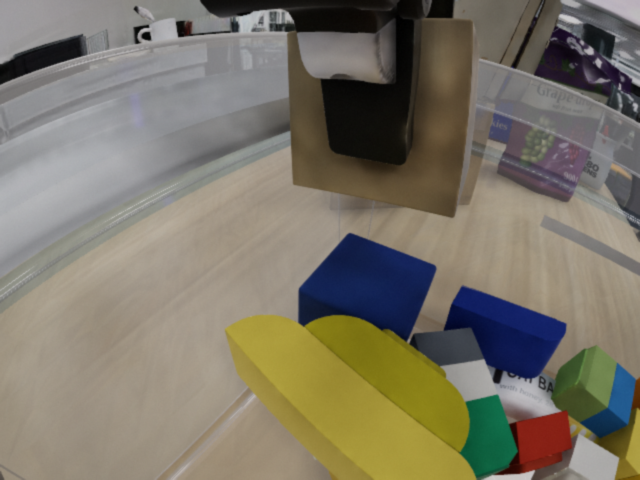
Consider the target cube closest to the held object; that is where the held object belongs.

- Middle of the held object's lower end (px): [390, 175]
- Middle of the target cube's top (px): [374, 275]
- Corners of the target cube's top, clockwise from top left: [348, 230], [438, 264], [408, 338], [296, 288]
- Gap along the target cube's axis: 49.3 mm
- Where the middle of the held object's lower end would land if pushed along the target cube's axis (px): [370, 273]
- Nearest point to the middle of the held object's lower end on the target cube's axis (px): [395, 177]
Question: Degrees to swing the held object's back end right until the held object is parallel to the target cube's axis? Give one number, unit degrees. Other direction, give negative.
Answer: 8
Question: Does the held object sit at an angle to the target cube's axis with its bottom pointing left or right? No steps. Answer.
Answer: Right
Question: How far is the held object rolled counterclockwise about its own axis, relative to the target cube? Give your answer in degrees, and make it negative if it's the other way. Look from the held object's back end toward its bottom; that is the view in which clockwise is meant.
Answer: -4
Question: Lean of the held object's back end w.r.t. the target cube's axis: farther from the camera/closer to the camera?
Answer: Farther
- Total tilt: 10°
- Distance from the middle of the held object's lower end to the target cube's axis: 2.4 mm
